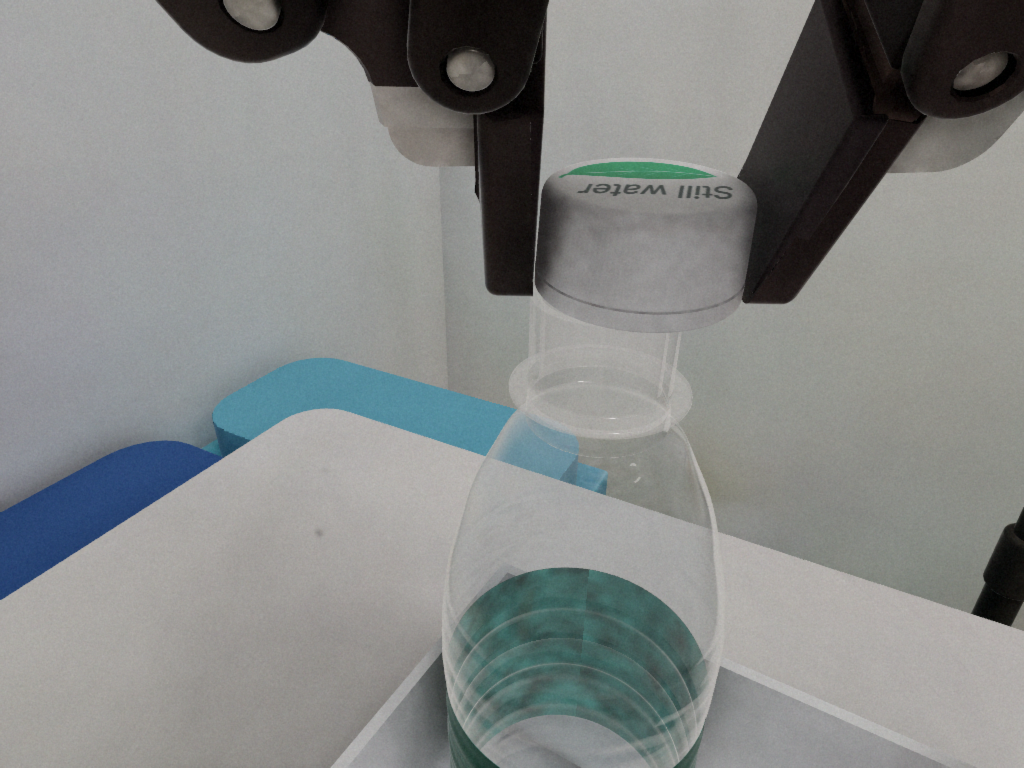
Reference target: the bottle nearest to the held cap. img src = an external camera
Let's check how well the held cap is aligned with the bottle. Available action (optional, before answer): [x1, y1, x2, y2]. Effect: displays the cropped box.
[440, 30, 820, 410]
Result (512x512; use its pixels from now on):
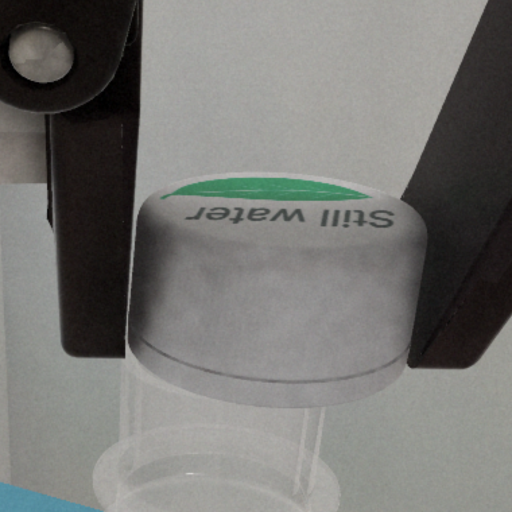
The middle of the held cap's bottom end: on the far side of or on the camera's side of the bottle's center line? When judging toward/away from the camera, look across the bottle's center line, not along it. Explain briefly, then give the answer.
Lower end at (264, 343), bottle at (225, 357)
Gap along the axis ≈ 2.6 mm
Pushed straight on, it lands at (261, 363)
Its miss has a component of 3.3 px towards the camera
Scale that way ≈ 3.05 px/mm
Offset = 3.3 / 3.05 = 1.1 mm
Answer: camera's side
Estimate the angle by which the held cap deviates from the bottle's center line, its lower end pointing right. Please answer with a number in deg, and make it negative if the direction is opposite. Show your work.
Lower end at (264, 343)
10 mm back along its center line: (274, 262)
If it were straight, that would be at (273, 260)
The difference has a component of 1.3 px right
At about 8.96 px/mm, that's 1.3 / 8.96 = 0.1 mm
Its tail end leans asin(0.1 / 10) = 1° that way, so its lower end points left
Answer: -1
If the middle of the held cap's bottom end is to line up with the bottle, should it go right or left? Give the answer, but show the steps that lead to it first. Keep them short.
Lower end at (264, 343), bottle at (225, 357)
Gap along the axis ≈ 2.6 mm
Pushed straight on, it lands at (261, 363)
Its miss has a component of 37.2 px right
Scale that way ≈ 8.32 px/mm
Offset = 37.2 / 8.32 = 4.5 mm
Answer: left
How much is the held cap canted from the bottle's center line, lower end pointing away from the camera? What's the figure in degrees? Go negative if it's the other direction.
4
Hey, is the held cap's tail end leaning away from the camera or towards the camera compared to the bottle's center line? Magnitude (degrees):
towards, 4°
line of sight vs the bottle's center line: 69°
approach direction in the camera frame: [-0.01, 0.87, 0.49]
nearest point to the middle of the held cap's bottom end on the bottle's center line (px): (226, 337)
